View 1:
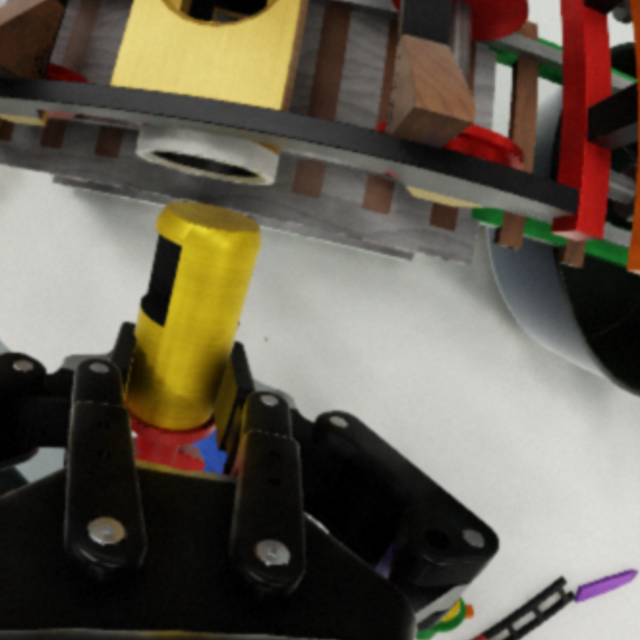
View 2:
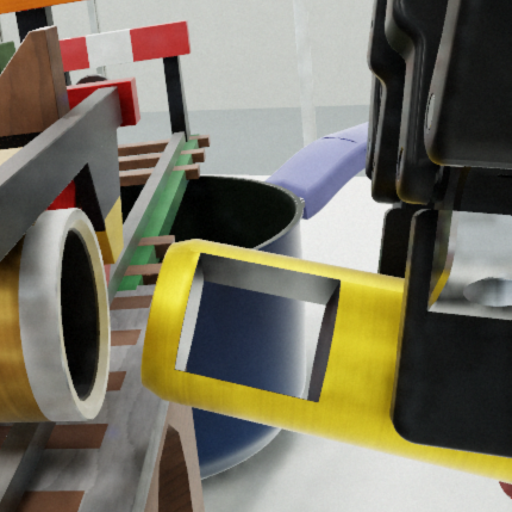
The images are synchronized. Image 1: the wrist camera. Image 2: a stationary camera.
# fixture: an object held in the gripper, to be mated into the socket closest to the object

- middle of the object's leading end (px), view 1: (213, 215)
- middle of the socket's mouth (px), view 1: (204, 166)
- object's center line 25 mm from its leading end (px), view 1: (194, 292)
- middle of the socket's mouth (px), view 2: (85, 312)
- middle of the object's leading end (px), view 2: (157, 314)
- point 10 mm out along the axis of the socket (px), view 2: (135, 309)
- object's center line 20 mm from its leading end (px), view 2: (260, 336)
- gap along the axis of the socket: 13.3 mm
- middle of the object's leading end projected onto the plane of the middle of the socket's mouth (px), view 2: (92, 317)
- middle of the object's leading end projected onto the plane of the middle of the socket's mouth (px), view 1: (222, 171)

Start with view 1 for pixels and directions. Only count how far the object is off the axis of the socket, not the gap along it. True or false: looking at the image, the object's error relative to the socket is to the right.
True

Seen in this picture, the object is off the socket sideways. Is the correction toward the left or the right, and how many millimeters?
Toward the left, 5.5 mm

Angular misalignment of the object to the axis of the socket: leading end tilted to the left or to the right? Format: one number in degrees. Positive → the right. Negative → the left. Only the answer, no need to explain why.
0.6

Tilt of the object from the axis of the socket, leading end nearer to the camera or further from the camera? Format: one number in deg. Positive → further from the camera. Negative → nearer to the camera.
-14.9

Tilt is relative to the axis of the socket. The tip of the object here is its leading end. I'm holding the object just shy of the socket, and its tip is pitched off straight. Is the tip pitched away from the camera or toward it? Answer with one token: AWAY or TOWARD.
TOWARD

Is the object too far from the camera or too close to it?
Too far from the camera, by 2.1 mm.

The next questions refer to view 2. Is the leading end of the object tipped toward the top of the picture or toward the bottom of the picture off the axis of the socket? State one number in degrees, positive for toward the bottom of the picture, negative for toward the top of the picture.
-14.7
